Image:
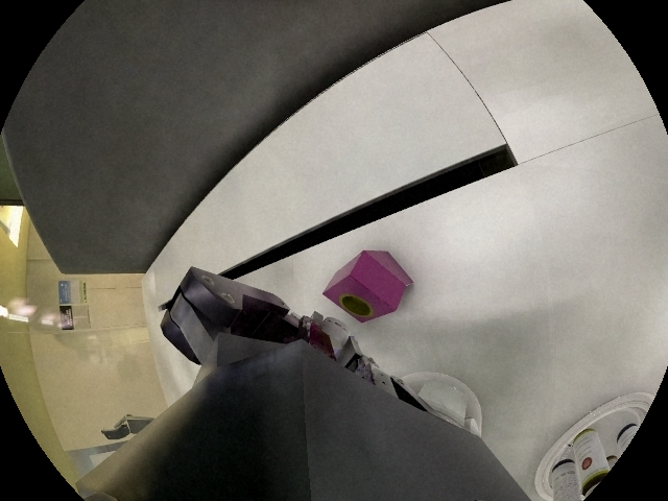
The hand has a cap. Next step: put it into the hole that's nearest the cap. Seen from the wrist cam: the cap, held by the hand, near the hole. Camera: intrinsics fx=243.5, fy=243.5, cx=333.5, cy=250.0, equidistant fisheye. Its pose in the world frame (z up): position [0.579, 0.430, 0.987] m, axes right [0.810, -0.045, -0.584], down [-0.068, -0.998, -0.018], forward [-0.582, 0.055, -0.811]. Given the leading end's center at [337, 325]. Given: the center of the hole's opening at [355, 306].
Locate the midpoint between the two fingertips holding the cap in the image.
[328, 338]
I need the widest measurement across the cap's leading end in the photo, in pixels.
29 px
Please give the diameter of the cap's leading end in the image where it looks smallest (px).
11 px
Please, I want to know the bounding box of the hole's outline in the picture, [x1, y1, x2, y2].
[342, 296, 370, 315]
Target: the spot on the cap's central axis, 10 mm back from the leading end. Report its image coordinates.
[330, 337]
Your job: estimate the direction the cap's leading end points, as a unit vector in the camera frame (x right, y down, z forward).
[0.46, -0.64, 0.61]
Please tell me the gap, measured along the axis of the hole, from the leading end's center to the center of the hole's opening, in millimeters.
20.2 mm
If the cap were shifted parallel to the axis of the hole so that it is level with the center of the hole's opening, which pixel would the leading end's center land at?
[349, 303]
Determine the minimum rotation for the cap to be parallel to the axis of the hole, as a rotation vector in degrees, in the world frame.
[2, 0, 0]
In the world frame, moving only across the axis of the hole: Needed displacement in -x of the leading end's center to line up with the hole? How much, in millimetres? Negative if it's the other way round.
-4.7
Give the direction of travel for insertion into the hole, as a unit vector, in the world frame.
[0.07, 0.67, -0.74]
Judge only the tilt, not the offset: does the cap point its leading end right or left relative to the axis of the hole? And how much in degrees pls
Right, 1°
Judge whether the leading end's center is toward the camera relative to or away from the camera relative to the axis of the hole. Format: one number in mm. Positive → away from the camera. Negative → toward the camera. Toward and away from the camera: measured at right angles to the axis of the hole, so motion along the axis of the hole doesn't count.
1.3
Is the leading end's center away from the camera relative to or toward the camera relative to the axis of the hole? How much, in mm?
Away, 1.3 mm
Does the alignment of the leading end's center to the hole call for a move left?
No
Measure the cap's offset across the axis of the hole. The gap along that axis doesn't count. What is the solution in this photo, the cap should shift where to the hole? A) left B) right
B
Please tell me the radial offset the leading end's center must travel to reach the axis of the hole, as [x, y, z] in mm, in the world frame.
[4.7, -1.8, -1.2]
